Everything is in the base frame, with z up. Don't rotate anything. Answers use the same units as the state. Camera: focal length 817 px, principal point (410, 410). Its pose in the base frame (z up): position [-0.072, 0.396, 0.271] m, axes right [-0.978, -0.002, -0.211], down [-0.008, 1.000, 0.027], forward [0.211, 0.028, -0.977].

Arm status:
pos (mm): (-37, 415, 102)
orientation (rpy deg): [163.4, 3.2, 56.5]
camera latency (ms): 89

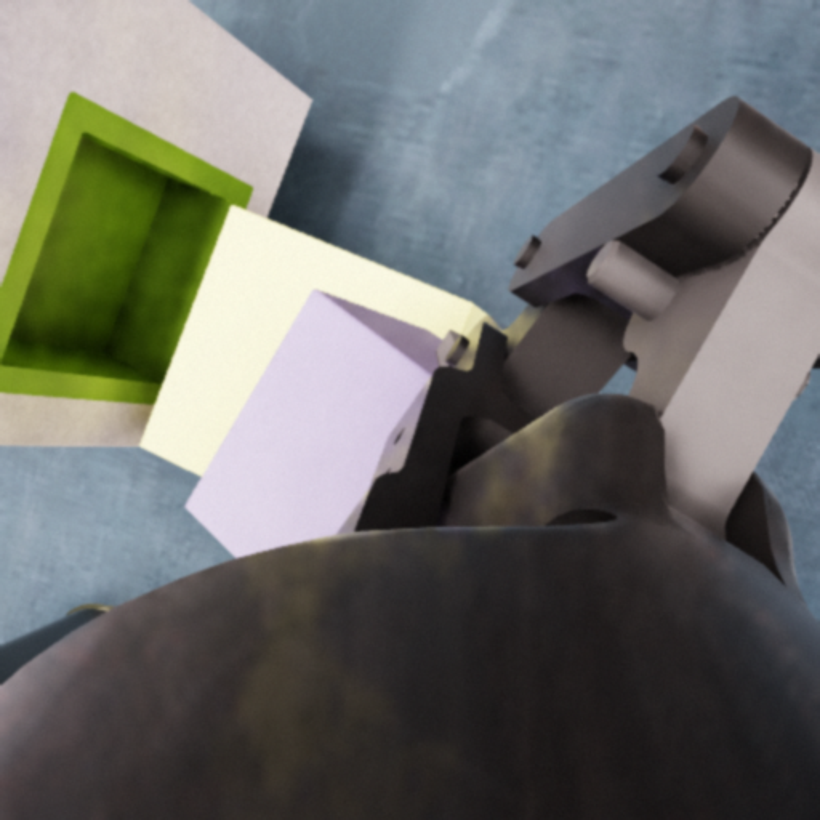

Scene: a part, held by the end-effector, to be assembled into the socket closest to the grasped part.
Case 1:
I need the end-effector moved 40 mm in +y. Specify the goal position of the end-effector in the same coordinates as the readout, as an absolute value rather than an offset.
(-37, 455, 102)
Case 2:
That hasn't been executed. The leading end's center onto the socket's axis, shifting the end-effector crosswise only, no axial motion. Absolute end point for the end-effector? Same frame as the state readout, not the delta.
(-41, 408, 96)
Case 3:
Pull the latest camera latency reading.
89 ms
